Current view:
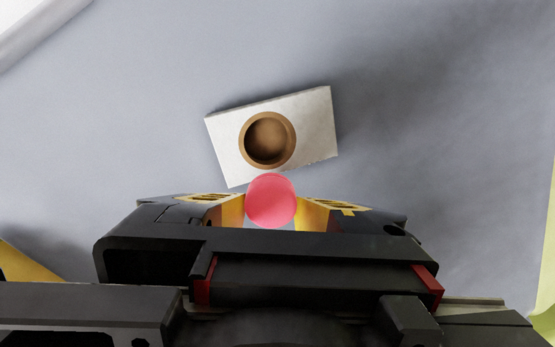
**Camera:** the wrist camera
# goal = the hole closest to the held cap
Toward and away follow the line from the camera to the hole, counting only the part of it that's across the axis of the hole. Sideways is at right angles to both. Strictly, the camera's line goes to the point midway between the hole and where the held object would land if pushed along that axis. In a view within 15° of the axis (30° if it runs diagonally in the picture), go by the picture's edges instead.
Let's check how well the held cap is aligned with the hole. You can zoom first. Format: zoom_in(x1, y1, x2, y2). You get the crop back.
zoom_in(190, 100, 380, 290)
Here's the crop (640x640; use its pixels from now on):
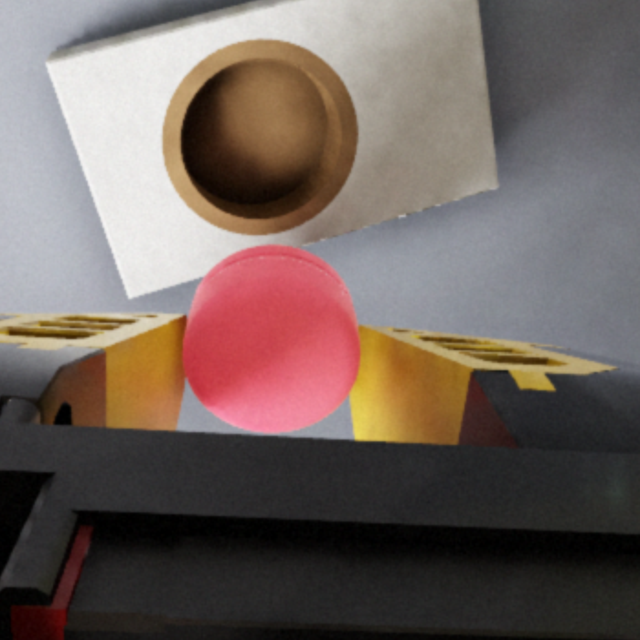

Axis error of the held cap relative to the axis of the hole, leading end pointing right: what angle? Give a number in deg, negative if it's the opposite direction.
12

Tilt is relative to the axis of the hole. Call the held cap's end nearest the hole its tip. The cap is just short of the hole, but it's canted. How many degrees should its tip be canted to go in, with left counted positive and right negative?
+12°

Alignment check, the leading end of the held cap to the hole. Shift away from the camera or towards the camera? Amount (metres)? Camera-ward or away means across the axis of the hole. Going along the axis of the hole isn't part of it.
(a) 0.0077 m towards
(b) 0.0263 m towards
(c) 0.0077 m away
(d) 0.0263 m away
b

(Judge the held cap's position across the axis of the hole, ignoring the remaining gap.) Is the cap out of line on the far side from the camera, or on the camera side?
On the far side from the camera, 26.3 mm.

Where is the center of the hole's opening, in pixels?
(262, 141)

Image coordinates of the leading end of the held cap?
(272, 317)

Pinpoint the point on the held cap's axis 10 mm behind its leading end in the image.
(272, 345)

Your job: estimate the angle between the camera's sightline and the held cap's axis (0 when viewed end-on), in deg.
29

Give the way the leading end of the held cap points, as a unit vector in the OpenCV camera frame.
[-0.02, -0.40, 0.92]

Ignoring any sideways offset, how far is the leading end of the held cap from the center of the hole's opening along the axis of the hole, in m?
0.0160 m

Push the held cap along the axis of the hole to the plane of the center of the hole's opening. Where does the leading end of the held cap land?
(257, 284)

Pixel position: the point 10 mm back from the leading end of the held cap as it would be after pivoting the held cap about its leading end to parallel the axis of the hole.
(284, 342)
